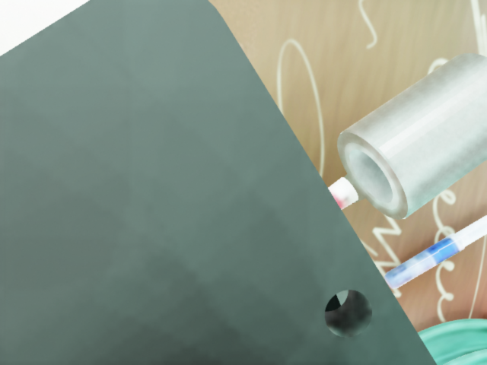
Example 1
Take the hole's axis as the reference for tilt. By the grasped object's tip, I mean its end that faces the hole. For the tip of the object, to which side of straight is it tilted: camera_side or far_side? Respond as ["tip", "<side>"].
["tip", "camera_side"]

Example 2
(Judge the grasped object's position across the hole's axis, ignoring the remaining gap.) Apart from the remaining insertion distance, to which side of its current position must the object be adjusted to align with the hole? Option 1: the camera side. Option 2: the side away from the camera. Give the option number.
1

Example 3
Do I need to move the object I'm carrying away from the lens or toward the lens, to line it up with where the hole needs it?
I need to move it toward the lens.
